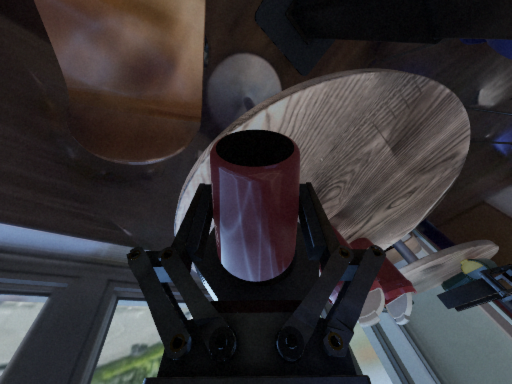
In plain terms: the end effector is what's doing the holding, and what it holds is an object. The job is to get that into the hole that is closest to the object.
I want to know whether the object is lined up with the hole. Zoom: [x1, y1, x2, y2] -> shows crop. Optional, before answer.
[160, 70, 430, 340]
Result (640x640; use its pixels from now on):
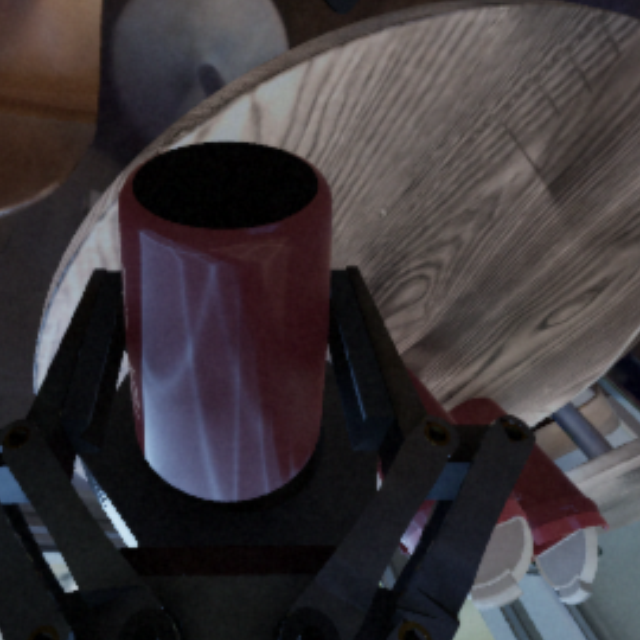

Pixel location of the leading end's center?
(227, 406)

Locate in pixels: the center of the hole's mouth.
(239, 424)

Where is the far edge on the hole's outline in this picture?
(245, 359)

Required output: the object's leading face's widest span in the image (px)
185

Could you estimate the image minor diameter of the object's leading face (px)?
162

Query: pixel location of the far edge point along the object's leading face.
(235, 338)

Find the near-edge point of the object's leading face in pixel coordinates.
(216, 501)

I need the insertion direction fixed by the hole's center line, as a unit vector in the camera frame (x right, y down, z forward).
[-0.05, 0.75, 0.65]

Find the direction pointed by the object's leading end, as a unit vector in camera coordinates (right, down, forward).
[0.01, 0.75, 0.66]

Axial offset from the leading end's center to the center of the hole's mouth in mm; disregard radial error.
27 mm

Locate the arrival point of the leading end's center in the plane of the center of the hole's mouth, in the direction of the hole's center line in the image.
(225, 437)

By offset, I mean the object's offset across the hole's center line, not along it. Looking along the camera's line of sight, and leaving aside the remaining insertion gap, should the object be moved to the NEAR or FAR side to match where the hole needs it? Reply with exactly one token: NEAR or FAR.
FAR

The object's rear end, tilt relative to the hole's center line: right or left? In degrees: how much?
3.3° left
